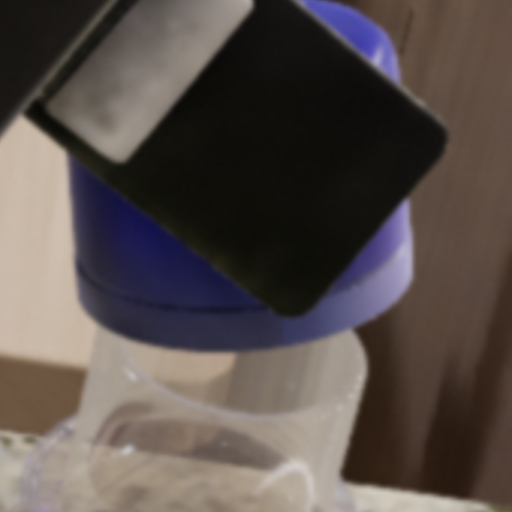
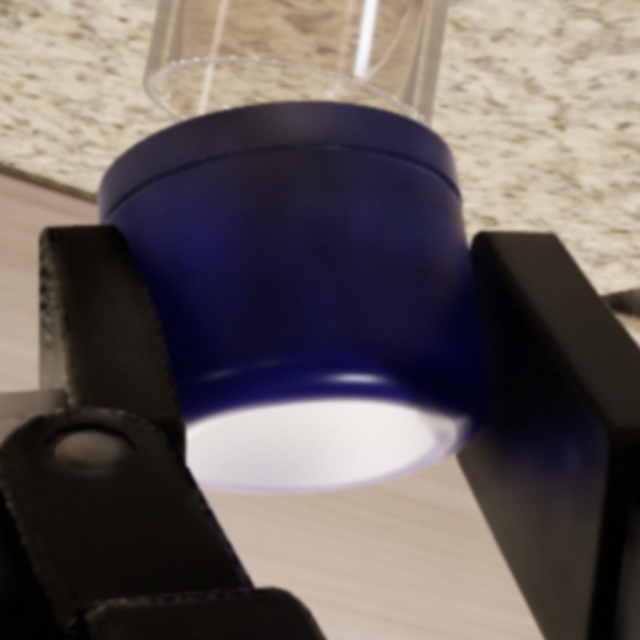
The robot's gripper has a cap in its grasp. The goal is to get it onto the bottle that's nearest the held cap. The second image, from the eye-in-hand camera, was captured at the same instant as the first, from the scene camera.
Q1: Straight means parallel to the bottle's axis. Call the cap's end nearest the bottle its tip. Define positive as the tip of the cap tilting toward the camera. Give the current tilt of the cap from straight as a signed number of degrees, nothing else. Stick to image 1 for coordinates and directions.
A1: 7.3

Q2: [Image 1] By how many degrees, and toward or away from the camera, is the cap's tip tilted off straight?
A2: 7.3 degrees, toward the camera.

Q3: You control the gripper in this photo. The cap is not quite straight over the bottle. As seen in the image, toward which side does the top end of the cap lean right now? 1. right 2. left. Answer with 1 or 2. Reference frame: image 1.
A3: 2

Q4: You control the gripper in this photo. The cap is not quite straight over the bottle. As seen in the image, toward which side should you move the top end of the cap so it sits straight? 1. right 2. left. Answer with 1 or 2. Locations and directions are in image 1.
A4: 1
